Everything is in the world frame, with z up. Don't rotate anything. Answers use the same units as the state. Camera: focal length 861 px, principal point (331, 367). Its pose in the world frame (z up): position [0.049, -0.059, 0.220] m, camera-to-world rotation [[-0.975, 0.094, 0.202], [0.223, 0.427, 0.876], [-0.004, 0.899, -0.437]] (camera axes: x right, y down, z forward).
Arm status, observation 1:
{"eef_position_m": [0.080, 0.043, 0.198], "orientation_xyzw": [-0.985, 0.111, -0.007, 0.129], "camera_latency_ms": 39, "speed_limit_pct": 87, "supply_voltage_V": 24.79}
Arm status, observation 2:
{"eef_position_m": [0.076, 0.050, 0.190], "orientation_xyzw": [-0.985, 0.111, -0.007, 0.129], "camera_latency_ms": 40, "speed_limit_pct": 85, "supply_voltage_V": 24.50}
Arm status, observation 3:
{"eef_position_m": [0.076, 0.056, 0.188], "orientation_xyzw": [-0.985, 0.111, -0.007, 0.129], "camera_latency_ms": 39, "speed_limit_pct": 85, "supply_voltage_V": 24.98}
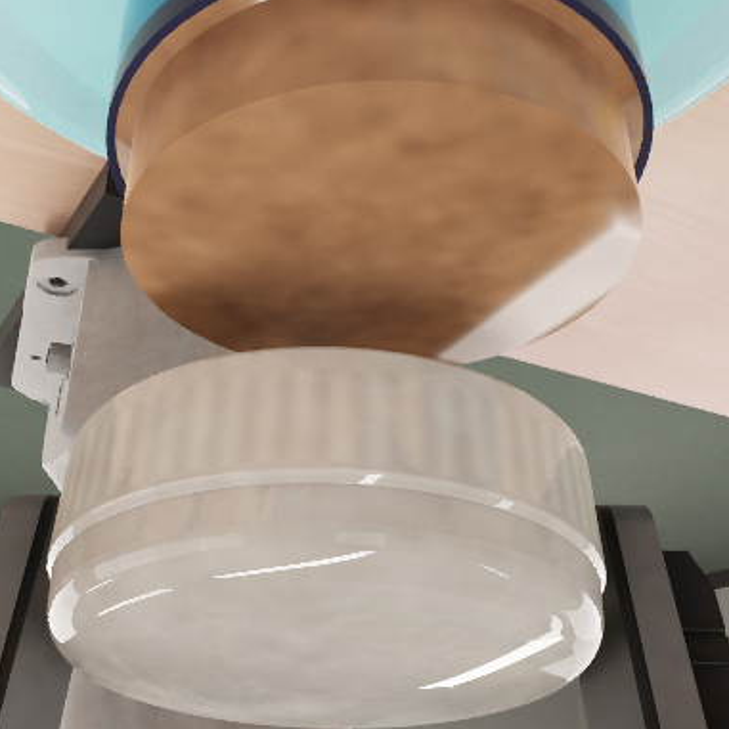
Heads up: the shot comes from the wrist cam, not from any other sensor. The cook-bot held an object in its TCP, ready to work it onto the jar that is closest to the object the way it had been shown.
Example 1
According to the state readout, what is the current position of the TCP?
[0.076, 0.056, 0.188]
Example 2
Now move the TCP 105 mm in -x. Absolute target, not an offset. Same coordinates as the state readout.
[-0.029, 0.056, 0.188]
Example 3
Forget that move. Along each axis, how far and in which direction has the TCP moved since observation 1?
[-0.004, 0.013, -0.010]
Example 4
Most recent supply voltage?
24.98 V
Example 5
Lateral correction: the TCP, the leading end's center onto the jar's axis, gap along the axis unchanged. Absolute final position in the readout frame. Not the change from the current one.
[0.064, 0.032, 0.188]
